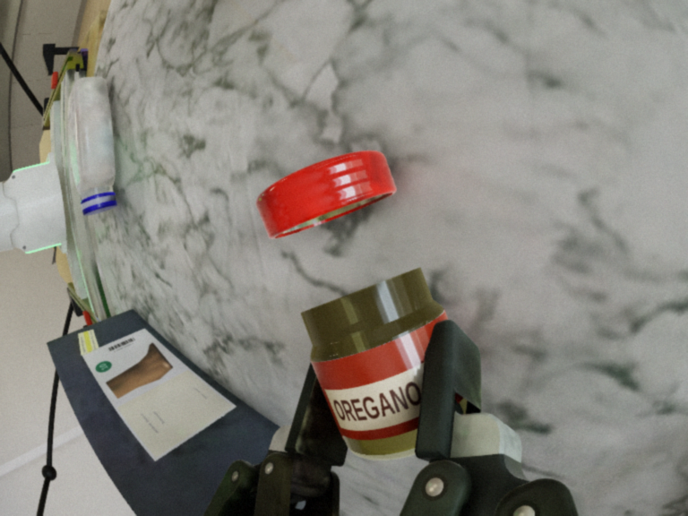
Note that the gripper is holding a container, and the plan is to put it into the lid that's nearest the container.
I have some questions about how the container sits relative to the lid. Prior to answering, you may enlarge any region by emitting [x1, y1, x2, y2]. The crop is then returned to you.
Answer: [110, 106, 520, 516]
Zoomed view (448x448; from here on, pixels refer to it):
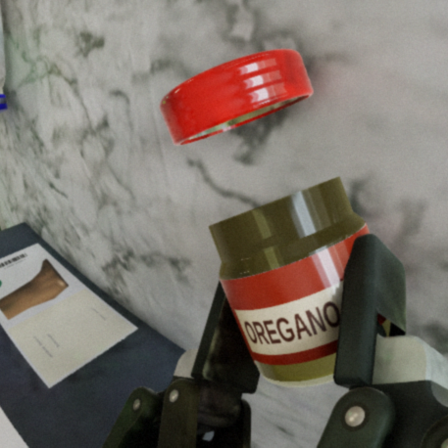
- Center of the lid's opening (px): [244, 119]
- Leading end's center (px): [273, 201]
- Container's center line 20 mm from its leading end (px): [298, 265]
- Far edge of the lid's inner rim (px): [245, 123]
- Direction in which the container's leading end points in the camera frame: [-0.35, -0.93, 0.13]
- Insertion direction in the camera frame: [-0.35, -0.93, -0.06]
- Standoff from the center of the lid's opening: 2.5 cm
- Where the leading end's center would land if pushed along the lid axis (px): [242, 119]
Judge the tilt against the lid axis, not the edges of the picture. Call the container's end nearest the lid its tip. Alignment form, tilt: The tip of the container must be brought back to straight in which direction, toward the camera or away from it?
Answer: The tip must be brought back 11° toward the camera.
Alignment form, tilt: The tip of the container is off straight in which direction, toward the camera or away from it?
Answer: The tip is off straight by 11° away from the camera.
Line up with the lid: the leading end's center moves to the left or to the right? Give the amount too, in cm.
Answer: 0.0 cm
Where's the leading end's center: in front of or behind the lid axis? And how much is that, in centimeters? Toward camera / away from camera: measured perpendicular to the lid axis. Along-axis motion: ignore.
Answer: Unclear from this view: somewhere between 1.9 cm in front and 0.1 cm in front. A closer look or another angle would help.
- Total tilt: 11°
